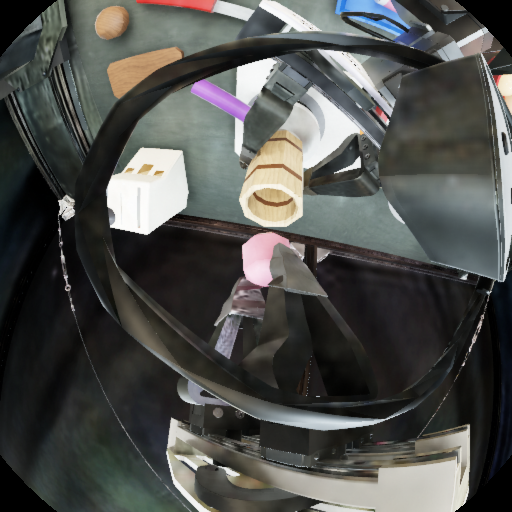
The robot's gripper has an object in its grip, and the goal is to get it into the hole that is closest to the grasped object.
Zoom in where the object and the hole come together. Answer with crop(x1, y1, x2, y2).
crop(210, 180, 370, 340)
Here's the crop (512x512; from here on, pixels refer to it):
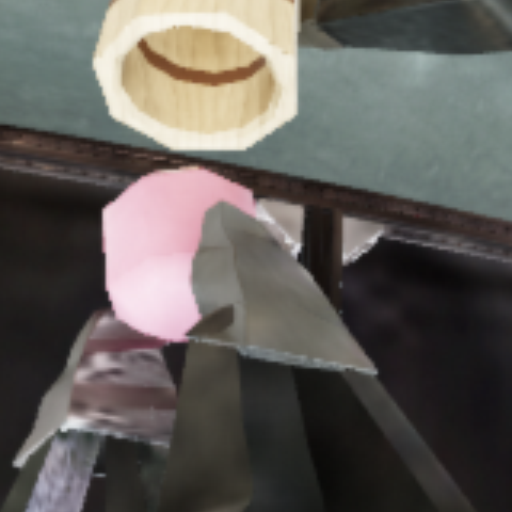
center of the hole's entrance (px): (196, 88)
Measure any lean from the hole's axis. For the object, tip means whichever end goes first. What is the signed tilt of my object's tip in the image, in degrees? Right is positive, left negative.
-13°
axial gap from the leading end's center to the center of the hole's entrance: 29.4 mm
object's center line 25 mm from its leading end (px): (191, 316)
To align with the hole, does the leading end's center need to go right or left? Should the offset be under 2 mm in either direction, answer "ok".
ok
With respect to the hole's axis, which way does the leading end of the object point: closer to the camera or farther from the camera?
farther
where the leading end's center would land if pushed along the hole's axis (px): (195, 87)
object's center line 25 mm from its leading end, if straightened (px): (157, 318)
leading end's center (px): (177, 199)
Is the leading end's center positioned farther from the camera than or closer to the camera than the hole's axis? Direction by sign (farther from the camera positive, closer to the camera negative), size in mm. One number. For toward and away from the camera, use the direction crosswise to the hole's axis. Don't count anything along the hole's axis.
-0.4
